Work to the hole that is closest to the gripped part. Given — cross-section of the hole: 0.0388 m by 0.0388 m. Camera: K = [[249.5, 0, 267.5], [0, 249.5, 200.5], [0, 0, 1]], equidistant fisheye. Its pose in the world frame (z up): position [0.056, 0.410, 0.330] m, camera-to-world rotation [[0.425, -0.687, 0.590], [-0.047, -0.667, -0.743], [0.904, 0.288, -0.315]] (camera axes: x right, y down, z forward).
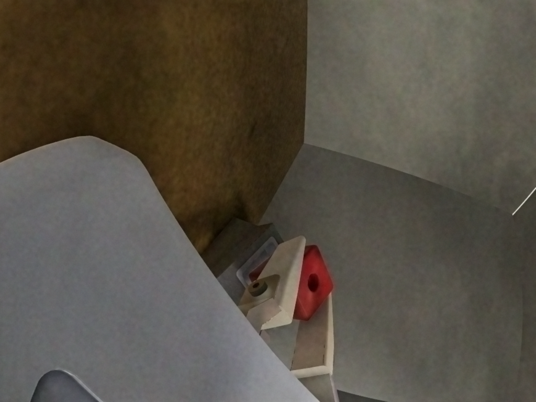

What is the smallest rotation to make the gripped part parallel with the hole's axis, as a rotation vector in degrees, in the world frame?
[0, 0, 0]
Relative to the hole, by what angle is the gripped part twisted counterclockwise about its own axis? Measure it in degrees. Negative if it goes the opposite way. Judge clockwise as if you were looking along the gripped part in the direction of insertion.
-7.6
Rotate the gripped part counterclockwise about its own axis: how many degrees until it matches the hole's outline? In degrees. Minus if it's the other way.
7.6
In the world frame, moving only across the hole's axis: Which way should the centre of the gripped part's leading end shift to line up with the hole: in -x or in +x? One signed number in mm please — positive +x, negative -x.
8.2
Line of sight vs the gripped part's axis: 43.3°
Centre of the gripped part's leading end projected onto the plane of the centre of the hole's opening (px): [260, 280]
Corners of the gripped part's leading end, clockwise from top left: [245, 274], [278, 247], [296, 286], [268, 316]
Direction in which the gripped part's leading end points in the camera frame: [-0.67, 0.21, 0.71]
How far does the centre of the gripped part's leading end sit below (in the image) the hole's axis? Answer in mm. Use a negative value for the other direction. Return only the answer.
3.6
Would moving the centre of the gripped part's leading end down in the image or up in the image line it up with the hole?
Up
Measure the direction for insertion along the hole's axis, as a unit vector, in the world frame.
[0.00, -0.64, -0.77]
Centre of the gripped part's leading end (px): [273, 281]
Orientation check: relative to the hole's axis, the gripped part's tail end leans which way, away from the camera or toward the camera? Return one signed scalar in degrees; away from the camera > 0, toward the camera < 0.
0.4
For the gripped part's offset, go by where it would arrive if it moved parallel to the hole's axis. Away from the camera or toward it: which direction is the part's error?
Toward the camera.
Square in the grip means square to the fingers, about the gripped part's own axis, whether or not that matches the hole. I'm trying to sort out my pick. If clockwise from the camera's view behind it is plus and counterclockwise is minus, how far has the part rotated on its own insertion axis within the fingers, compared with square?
7.6°
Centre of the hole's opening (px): [270, 276]
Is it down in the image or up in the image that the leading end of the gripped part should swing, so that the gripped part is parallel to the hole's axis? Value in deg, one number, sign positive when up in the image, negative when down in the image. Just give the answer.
0.0
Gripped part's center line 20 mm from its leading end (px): [295, 282]
